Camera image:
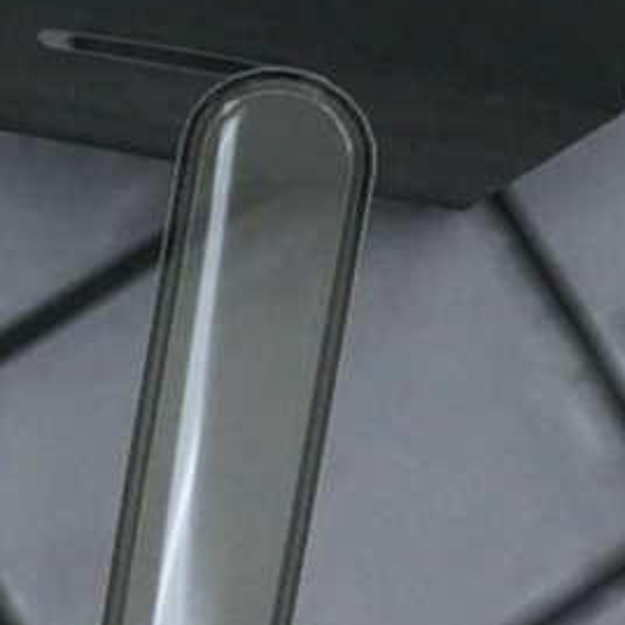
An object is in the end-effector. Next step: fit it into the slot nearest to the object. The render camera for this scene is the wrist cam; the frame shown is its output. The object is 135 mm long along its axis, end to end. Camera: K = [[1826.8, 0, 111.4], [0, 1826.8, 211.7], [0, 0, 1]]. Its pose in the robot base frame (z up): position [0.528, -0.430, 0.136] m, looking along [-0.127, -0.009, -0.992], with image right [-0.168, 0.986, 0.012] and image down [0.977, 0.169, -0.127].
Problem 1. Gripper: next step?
Swing the object's tail end 10.8° closer to the camera, pivoting on its leading end. Shift the object 6 mm left and 4 mm farther from the camera. Then push it straight in.

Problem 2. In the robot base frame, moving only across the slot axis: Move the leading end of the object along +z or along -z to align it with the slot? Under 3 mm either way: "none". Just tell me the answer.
-z

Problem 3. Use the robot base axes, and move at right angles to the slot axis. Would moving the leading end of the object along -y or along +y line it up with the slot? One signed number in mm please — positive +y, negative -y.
-6

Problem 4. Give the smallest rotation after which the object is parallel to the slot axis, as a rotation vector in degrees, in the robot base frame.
[0, -11, 0]

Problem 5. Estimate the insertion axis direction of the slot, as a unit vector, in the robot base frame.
[-1.00, 0.00, 0.00]

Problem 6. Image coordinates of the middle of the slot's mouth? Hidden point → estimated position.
(184, 60)

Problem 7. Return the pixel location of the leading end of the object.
(292, 69)

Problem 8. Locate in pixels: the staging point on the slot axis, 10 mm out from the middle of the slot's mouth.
(154, 235)

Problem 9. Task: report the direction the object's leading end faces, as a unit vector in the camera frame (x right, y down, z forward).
[0.16, -0.98, -0.06]

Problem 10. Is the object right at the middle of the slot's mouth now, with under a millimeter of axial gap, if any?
Yes

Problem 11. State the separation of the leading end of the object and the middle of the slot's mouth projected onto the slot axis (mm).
0

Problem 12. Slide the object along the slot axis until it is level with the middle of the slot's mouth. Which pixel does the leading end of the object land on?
(293, 62)

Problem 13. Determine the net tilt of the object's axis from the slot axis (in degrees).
10.8
